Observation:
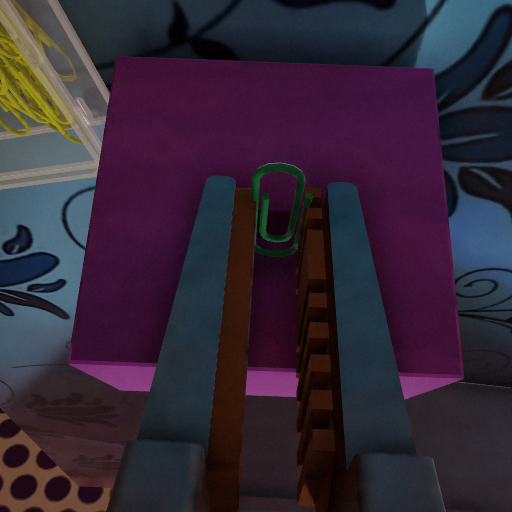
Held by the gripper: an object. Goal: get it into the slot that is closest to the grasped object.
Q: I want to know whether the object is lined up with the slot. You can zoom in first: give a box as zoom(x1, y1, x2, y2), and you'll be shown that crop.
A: zoom(200, 160, 390, 350)
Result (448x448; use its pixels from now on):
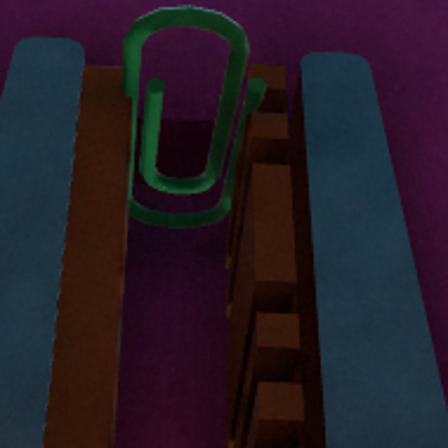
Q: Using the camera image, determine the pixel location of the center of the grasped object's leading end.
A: [172, 223]
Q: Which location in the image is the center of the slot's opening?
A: [140, 150]
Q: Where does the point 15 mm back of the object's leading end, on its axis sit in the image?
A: [185, 134]
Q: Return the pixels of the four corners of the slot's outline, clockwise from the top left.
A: [59, 114], [223, 121], [222, 186], [55, 180]
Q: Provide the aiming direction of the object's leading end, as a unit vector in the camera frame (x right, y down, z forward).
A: [-0.03, 0.36, 0.93]
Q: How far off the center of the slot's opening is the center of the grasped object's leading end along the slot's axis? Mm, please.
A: 1.4 mm
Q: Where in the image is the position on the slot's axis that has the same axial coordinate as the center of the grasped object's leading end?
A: [140, 142]
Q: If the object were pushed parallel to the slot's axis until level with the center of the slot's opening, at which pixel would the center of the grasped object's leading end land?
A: [171, 229]
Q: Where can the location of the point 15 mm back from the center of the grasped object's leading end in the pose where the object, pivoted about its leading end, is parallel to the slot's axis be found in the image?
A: [183, 136]
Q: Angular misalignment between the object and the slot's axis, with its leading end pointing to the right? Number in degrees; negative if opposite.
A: 0
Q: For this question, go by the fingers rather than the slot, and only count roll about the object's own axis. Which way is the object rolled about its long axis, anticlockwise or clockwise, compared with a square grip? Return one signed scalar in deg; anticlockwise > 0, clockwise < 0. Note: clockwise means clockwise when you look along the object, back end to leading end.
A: -1
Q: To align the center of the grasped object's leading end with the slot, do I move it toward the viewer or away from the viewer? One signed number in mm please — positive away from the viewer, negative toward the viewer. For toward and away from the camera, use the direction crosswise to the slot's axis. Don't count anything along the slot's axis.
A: 6.1
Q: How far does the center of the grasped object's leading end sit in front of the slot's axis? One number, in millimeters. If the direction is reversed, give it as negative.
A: 6.1
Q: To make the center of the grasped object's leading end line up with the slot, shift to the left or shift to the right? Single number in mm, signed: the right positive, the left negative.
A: -2.8
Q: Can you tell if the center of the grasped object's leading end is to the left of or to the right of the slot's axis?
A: right
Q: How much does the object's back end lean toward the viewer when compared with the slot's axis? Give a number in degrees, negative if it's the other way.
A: -1
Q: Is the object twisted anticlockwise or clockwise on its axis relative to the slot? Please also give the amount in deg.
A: 2° clockwise
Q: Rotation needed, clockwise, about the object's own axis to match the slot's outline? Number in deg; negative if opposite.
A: -2
